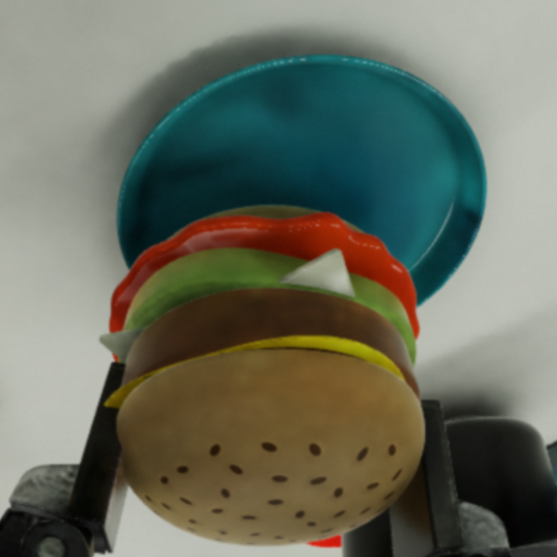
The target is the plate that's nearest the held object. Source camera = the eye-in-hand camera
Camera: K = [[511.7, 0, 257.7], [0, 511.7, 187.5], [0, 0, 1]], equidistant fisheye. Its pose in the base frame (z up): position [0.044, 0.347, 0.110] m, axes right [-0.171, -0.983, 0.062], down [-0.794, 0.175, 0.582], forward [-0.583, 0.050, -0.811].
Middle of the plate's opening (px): (309, 236)
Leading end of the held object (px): (268, 307)
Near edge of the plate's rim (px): (288, 63)
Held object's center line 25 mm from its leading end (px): (271, 380)
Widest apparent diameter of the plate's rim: 364 px
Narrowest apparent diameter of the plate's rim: 279 px
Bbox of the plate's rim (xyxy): [123, 61, 482, 347]
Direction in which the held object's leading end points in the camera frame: [-0.01, -0.53, 0.85]
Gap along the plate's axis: 7 mm
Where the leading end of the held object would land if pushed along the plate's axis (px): (266, 287)
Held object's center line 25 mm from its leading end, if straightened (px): (275, 384)
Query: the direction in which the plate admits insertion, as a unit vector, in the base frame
[0.00, 0.00, -1.00]
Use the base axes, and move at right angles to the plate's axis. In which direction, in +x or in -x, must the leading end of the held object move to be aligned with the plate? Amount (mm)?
16 mm +x
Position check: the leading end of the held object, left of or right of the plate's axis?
Left
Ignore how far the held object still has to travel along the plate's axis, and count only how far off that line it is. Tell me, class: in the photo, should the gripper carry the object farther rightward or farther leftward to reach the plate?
It should carry it farther rightward.
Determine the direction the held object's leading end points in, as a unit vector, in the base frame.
[-0.07, -0.04, -1.00]
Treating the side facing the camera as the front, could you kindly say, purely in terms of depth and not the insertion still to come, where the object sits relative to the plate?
Behind it
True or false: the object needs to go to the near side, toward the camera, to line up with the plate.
True
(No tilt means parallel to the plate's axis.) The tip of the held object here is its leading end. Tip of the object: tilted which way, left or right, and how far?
2° to the right
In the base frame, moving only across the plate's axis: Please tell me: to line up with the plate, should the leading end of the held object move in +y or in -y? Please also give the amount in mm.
14 mm -y
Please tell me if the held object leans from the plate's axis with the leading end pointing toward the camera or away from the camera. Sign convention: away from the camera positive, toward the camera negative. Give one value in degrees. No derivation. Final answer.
4
